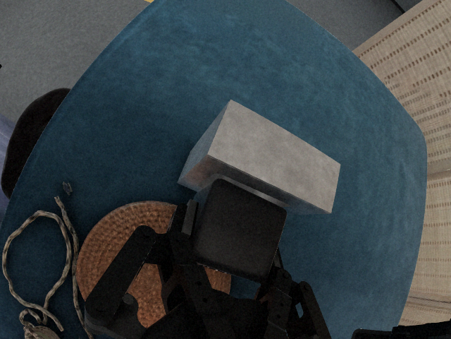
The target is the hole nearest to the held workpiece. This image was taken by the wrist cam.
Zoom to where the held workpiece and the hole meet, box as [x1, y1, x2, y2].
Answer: [150, 140, 320, 310]
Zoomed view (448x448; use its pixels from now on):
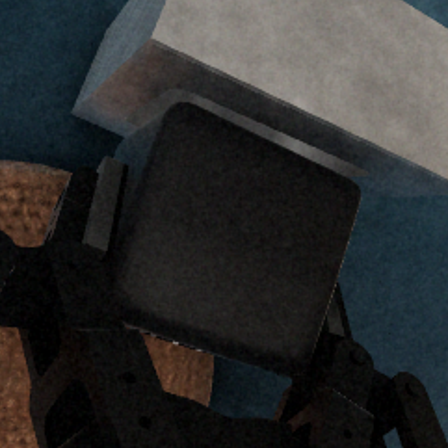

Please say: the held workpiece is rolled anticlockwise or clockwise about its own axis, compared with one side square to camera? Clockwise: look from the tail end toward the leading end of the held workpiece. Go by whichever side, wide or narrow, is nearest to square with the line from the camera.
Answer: Clockwise

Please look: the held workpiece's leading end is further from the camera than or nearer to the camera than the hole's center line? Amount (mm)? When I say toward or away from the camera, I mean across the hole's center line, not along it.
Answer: Hard to tell from this view: probably between 9.0 mm nearer and 2.0 mm further. I'd look again from closer, or from another side.

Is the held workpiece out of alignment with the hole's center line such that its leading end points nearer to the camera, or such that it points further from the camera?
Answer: Further

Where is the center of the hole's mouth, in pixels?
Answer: (231, 144)

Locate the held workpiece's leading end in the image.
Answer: (229, 154)

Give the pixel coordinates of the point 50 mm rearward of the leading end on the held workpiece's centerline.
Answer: (174, 315)

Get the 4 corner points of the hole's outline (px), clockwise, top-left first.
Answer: (117, 118), (177, 84), (376, 175), (265, 181)

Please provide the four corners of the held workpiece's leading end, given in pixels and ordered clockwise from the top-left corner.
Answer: (121, 134), (182, 93), (364, 176), (260, 193)

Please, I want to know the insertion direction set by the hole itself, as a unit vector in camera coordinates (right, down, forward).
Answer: [0.34, -0.90, 0.29]

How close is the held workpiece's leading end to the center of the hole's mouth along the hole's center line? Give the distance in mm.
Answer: 3.0 mm

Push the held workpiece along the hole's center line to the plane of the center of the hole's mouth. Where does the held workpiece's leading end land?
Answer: (233, 144)
